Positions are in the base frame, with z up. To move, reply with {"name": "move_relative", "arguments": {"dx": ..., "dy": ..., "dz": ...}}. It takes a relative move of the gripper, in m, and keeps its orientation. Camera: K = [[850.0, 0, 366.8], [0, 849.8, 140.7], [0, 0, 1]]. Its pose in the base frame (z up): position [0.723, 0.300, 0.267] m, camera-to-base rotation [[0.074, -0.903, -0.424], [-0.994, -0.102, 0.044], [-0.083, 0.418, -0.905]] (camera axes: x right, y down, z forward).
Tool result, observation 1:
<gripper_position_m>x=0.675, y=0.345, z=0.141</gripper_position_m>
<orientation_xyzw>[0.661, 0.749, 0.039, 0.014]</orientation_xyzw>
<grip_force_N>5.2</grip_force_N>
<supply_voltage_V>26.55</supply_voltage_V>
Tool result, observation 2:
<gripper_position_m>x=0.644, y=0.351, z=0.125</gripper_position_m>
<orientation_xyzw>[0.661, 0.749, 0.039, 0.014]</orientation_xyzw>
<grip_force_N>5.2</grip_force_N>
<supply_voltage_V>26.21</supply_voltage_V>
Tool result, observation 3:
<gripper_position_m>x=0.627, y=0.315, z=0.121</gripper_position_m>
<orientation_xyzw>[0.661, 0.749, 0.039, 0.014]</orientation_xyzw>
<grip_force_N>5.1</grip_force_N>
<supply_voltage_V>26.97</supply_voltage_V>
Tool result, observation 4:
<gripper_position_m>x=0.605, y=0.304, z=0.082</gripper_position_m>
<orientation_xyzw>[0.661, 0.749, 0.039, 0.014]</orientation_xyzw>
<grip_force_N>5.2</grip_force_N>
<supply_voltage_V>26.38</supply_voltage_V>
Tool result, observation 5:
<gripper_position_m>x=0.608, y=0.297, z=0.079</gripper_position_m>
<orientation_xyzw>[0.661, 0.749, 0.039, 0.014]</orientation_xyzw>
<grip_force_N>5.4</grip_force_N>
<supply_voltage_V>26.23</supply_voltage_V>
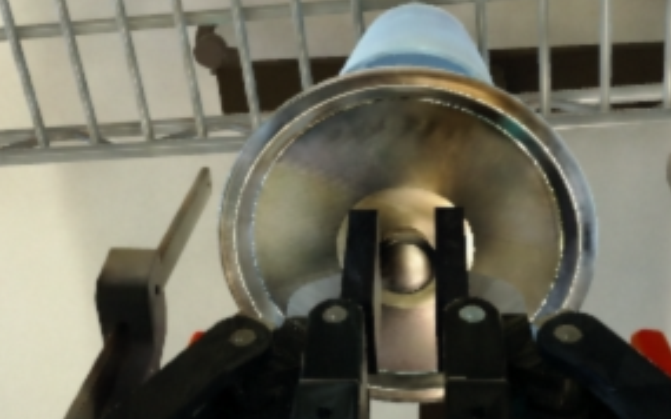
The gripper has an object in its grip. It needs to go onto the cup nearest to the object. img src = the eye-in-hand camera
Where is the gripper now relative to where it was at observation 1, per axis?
x=-0.067, y=-0.048, z=-0.062
